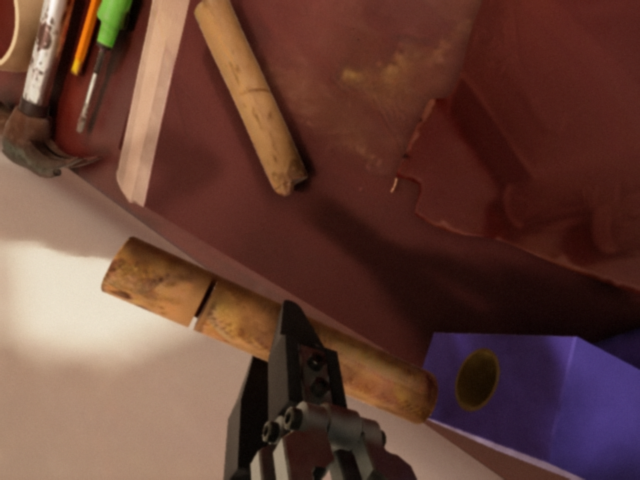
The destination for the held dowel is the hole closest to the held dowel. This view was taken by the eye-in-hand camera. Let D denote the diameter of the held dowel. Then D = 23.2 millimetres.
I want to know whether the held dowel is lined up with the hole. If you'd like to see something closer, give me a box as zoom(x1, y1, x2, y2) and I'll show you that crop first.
zoom(280, 230, 530, 480)
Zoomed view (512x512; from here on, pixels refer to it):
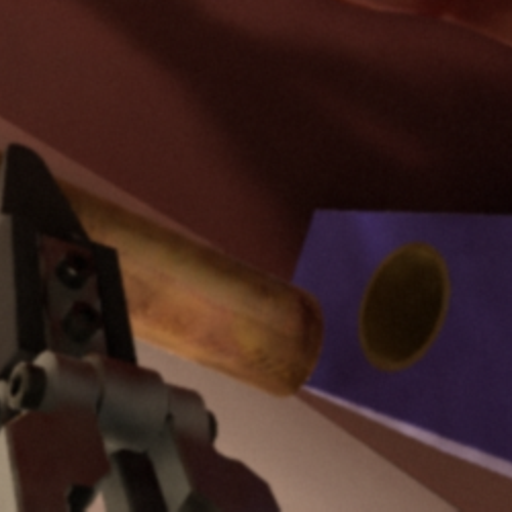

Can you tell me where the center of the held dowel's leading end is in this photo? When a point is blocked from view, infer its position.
[293, 344]

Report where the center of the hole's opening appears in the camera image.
[401, 305]

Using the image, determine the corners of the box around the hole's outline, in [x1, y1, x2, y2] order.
[363, 250, 443, 363]

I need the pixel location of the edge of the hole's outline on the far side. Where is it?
[368, 292]

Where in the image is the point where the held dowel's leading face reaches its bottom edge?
[273, 396]

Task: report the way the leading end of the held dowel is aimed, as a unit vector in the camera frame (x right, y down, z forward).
[0.87, 0.44, 0.21]

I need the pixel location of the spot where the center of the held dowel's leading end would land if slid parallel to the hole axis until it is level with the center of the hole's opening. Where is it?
[353, 371]

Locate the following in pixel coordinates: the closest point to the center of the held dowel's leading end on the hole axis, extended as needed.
[340, 275]

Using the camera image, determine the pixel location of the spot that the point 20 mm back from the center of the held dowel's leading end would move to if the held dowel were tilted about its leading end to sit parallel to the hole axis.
[215, 308]

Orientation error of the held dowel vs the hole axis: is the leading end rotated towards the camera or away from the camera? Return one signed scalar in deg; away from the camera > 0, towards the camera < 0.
1

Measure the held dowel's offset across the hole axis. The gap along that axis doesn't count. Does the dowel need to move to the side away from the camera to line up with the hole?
No

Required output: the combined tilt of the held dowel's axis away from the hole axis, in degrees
1

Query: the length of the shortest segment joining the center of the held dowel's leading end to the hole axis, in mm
18.7
